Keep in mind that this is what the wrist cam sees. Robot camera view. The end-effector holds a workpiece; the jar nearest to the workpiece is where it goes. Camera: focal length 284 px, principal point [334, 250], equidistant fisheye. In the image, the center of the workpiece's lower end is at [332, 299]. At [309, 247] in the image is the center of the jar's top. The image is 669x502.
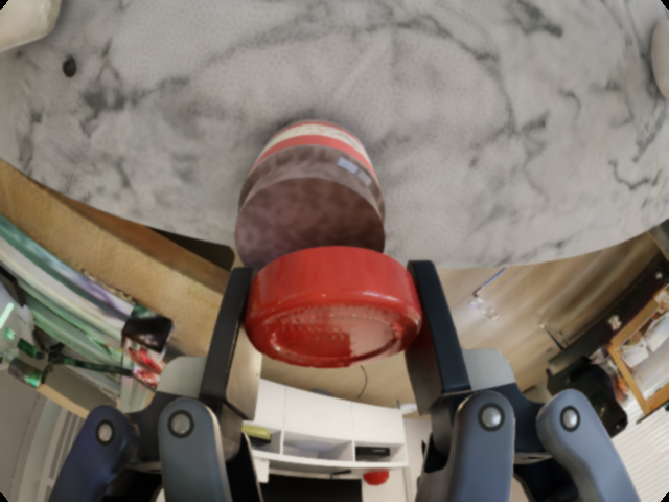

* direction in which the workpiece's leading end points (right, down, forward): [-0.04, -0.76, 0.65]
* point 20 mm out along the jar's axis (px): [304, 307]
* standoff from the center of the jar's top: 0.0077 m
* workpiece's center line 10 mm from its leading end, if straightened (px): [333, 330]
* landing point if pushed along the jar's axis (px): [331, 279]
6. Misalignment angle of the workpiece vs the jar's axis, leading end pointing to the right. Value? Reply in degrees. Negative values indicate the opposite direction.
-1.8
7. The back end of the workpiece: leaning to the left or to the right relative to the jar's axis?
right
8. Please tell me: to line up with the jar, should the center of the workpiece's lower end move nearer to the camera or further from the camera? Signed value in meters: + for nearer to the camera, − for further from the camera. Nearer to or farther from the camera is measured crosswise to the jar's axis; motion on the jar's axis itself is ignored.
0.0116
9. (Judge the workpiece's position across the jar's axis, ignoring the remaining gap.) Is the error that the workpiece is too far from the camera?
Yes
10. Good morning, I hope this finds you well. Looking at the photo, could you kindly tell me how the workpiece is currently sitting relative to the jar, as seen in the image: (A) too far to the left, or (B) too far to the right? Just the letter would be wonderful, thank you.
B
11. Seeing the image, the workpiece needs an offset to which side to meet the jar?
The left
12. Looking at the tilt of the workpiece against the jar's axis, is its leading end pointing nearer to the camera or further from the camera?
nearer
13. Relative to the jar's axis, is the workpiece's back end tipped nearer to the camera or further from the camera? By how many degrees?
10.3 degrees further
